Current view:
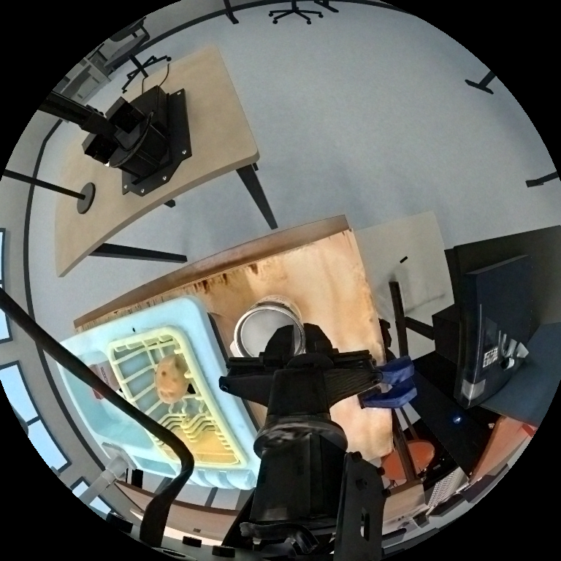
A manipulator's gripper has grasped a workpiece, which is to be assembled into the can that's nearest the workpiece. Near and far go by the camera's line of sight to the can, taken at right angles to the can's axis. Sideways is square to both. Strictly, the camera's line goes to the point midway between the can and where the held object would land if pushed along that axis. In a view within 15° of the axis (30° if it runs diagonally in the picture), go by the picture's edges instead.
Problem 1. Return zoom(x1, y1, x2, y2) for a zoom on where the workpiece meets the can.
zoom(220, 290, 330, 400)
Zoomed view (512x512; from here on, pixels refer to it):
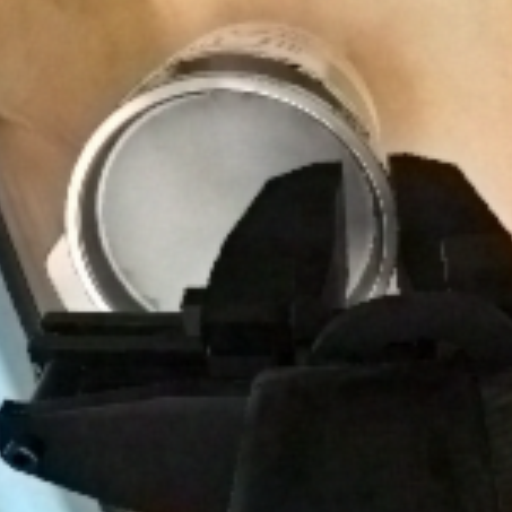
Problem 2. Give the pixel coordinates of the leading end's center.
(234, 218)
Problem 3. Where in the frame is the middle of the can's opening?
(235, 193)
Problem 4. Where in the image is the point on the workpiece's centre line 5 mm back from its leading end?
(230, 228)
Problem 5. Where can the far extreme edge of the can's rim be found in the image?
(182, 310)
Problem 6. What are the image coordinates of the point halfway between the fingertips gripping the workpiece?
(370, 213)
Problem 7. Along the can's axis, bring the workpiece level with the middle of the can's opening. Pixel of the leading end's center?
(241, 201)
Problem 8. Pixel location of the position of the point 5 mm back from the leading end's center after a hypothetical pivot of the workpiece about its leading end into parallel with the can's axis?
(230, 226)
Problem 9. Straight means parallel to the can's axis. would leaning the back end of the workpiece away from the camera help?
no
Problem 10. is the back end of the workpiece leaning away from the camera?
yes
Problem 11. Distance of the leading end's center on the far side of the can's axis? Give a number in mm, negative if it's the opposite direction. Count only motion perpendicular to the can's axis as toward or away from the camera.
+0.9
